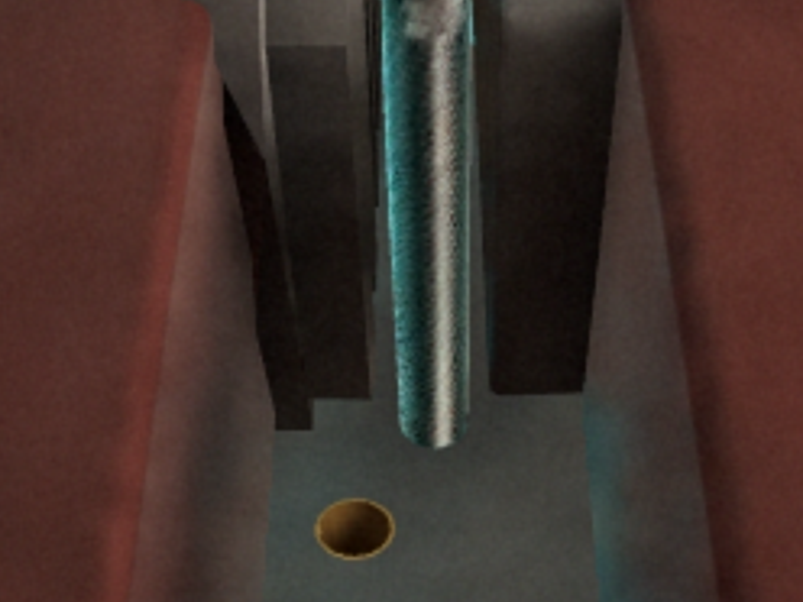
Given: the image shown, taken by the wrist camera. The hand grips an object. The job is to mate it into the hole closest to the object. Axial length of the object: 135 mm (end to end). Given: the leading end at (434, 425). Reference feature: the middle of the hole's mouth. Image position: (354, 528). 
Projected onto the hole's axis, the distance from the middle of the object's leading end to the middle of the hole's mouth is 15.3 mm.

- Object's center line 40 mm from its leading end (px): (428, 78)
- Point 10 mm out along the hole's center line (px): (347, 464)
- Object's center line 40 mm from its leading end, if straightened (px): (419, 36)
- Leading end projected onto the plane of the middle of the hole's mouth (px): (438, 527)
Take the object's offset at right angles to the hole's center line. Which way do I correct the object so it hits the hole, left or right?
left
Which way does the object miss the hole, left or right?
right
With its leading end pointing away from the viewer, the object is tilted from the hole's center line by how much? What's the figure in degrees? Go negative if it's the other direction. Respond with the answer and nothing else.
6
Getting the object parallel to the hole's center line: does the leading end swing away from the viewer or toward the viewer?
Toward
